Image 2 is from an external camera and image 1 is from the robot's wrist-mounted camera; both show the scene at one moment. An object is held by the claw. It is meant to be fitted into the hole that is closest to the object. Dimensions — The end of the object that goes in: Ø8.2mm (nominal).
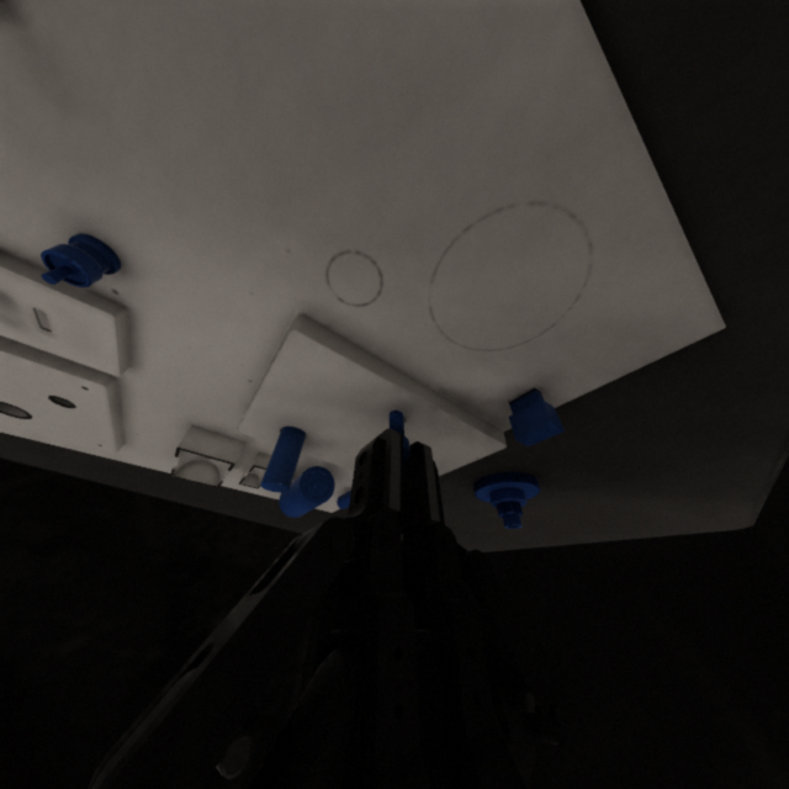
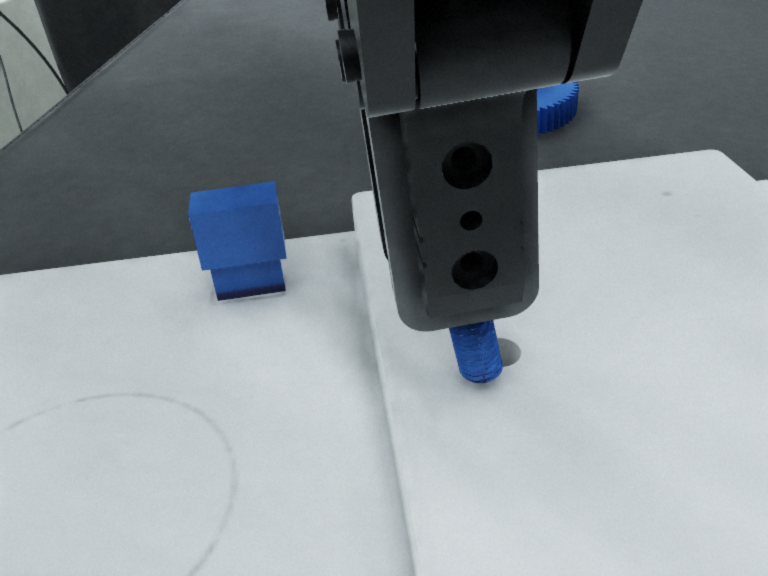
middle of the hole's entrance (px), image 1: x=399, y=419
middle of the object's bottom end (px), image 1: x=396, y=414
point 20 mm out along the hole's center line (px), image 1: x=398, y=449
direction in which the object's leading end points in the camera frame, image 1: [-0.03, -0.63, 0.77]
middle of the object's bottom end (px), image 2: x=481, y=368
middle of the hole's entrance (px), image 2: x=497, y=351
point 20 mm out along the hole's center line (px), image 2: x=499, y=266
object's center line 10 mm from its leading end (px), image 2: x=471, y=330
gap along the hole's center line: 1.7 mm
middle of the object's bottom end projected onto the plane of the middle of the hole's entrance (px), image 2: x=481, y=375
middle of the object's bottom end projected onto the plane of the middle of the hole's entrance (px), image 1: x=396, y=412
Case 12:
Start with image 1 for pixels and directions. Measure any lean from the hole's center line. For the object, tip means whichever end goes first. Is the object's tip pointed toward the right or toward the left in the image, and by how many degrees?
Toward the left, 4°
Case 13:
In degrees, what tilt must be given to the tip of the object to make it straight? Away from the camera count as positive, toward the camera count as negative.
-10°
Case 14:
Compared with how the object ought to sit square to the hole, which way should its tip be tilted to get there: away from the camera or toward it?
Toward it
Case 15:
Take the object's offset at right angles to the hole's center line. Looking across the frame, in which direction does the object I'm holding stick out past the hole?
To the left.
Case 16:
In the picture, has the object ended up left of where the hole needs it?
Yes
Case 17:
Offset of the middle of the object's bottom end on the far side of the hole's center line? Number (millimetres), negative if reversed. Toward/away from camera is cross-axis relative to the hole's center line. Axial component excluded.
-7.5
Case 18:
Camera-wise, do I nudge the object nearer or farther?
farther
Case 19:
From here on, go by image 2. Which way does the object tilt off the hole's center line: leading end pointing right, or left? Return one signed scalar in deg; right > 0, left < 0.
+10
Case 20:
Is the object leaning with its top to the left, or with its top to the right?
Top to the left
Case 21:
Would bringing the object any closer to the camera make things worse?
Yes
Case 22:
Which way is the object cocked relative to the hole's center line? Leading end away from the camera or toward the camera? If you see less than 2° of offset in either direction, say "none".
away
